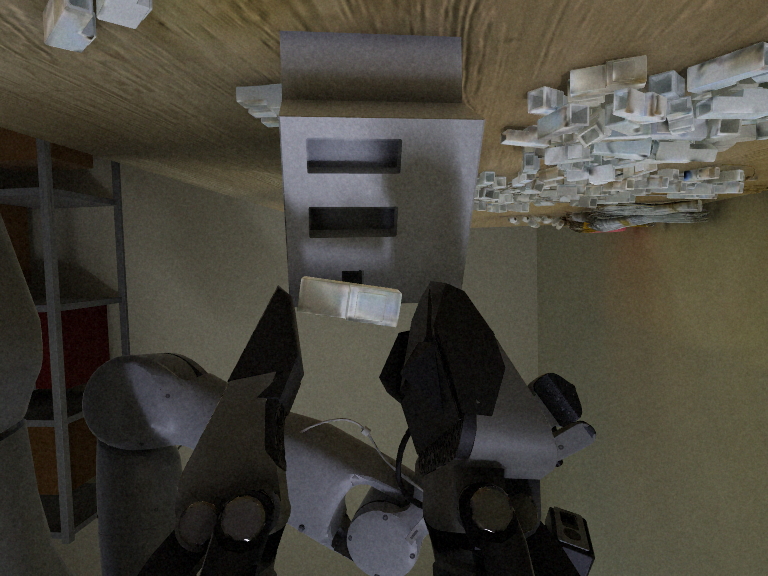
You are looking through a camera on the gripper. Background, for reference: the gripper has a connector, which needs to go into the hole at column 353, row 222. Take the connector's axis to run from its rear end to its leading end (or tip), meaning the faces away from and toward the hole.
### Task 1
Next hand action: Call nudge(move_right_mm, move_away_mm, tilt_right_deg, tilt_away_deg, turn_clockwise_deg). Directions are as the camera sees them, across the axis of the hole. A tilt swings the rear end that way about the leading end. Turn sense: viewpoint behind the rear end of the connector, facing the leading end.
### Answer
nudge(5.1, -10.8, -1, 25, -9)
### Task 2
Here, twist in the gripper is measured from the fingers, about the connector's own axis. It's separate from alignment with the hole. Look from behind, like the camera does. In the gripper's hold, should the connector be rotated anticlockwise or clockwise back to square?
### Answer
It should be rotated anticlockwise by 8.2 degrees.
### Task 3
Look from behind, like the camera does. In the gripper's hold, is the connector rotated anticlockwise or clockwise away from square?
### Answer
It's rotated clockwise by 8.2 degrees.
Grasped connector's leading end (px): [348, 299]
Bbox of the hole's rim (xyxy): [308, 206, 398, 238]
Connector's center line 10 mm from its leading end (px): [349, 303]
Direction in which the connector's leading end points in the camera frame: [-0.08, -0.10, 0.99]
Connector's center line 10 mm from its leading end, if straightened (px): [351, 319]
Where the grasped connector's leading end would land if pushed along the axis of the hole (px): [342, 257]
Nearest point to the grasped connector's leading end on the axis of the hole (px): [361, 260]
